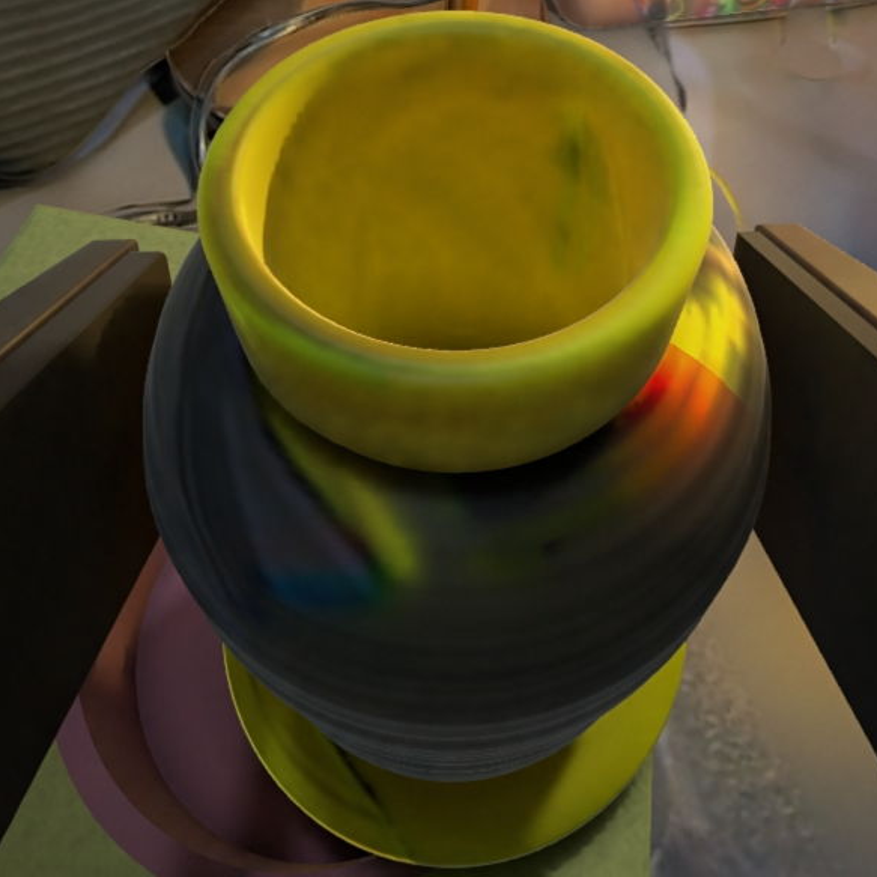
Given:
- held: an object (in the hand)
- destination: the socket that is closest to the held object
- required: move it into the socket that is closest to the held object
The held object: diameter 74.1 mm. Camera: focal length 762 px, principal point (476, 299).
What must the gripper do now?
Tilt the object's top 4° right, pivoting on its lower end. Move the object 21.6 mm left. Then push it straight in.
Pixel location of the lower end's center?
(456, 582)
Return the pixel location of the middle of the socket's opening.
(323, 583)
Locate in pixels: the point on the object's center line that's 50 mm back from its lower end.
(446, 466)
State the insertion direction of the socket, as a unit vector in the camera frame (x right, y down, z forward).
[-0.08, 0.57, 0.82]
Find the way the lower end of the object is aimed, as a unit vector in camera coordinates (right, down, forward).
[0.00, 0.56, 0.83]
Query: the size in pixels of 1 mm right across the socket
6.1
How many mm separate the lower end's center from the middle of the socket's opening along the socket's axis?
3.5 mm
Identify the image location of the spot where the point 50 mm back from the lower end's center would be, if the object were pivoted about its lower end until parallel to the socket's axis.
(481, 460)
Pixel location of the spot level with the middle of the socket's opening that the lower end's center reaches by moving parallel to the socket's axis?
(455, 588)
